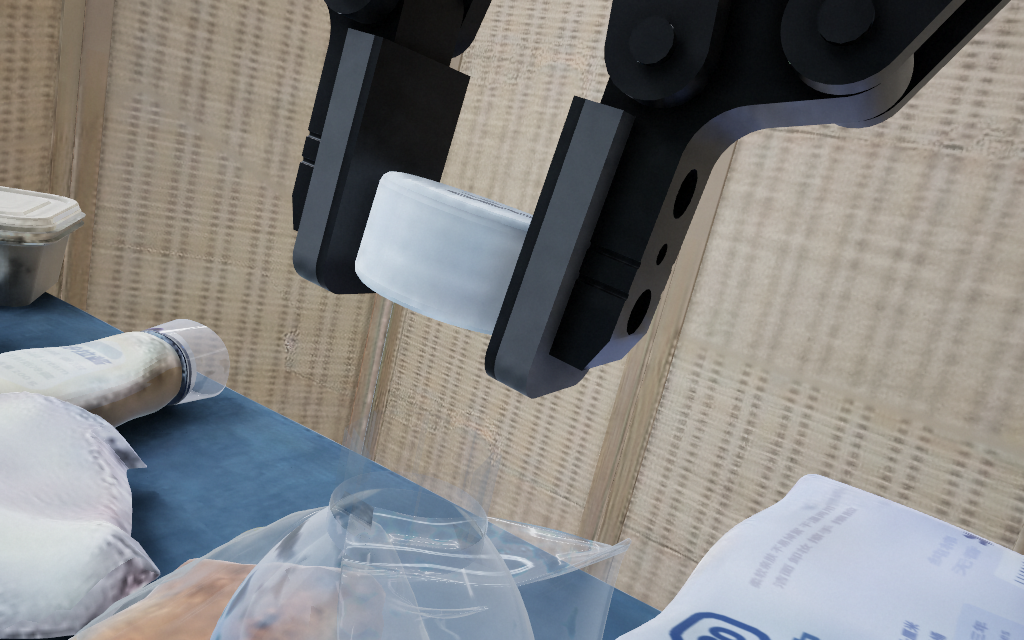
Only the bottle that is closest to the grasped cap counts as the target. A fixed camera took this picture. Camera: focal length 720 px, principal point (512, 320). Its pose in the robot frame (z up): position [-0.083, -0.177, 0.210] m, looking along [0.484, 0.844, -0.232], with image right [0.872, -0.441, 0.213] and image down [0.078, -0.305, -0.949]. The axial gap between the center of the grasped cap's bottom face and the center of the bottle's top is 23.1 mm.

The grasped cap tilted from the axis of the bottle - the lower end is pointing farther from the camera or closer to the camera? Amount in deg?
Closer, 1°
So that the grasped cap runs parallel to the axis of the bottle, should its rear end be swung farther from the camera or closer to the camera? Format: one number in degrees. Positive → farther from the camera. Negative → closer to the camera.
-1
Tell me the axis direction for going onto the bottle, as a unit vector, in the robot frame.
[0.00, 0.00, -1.00]
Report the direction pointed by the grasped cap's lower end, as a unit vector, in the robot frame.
[-0.12, 0.03, -0.99]
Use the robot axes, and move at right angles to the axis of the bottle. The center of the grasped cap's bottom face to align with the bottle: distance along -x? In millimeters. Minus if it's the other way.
-0.3
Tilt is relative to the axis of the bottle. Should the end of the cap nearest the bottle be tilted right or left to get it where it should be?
right
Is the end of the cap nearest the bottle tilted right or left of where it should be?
left
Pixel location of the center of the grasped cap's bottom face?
(450, 302)
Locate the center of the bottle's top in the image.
(424, 440)
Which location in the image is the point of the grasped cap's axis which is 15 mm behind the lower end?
(482, 208)
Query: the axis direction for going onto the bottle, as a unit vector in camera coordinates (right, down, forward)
[-0.21, 0.95, 0.23]
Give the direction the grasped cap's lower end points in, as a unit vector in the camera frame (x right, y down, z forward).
[-0.33, 0.92, 0.20]
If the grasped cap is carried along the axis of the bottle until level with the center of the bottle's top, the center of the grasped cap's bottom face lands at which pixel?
(422, 440)
